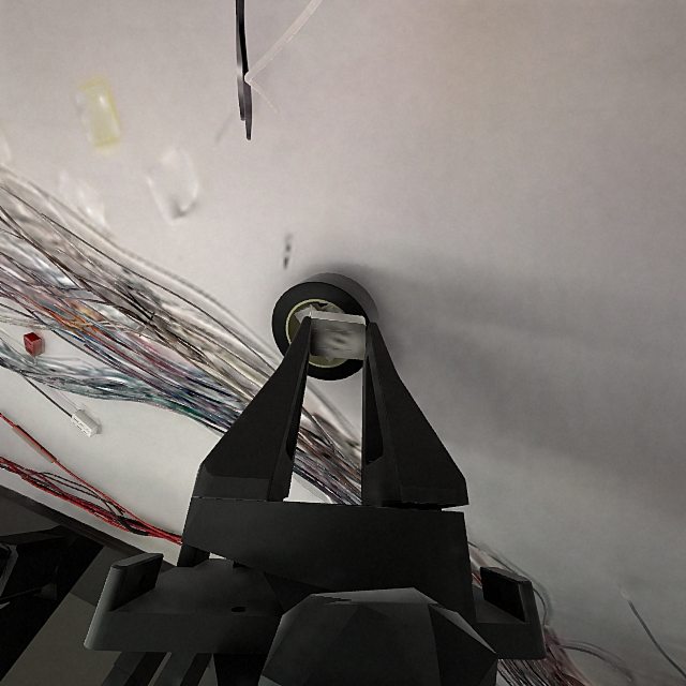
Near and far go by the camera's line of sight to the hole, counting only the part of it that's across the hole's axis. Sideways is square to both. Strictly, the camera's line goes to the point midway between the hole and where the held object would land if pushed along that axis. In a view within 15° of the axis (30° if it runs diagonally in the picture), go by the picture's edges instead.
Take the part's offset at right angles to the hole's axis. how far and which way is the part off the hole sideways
6.3 mm right
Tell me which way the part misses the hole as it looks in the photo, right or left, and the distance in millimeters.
Right, 6.3 millimeters
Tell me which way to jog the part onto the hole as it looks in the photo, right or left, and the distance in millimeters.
Left, 6.3 millimeters
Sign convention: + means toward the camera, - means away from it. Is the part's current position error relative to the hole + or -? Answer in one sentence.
The error is +.
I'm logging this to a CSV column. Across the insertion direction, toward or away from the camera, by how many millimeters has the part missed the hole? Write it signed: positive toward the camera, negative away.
12.5
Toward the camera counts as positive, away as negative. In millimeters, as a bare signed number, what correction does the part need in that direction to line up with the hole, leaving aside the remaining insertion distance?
-12.5
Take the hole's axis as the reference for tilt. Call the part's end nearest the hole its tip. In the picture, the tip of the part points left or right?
left
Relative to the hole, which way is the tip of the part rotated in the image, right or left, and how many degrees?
Left, 16.3 degrees
